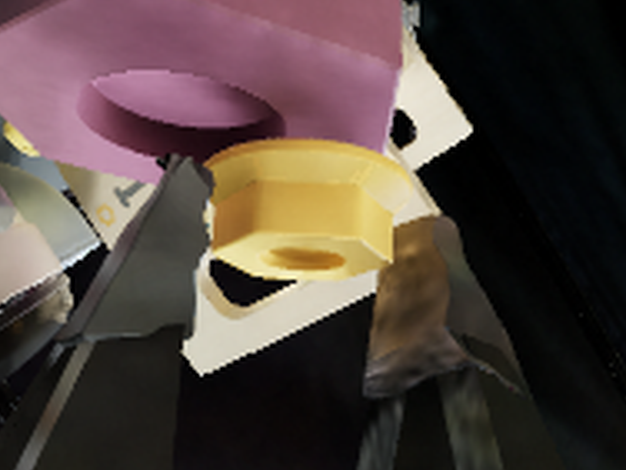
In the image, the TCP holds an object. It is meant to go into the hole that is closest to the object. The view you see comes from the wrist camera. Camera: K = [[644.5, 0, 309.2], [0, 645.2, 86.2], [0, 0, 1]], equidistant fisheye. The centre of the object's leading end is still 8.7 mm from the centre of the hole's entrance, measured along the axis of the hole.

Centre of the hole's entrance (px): [179, 124]
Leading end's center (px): [305, 184]
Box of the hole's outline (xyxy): [75, 70, 286, 164]
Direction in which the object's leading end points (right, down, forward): [0.04, -0.85, 0.52]
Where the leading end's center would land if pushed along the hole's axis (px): [308, 135]
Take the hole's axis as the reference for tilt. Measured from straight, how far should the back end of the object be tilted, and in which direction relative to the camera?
3°, away from the camera
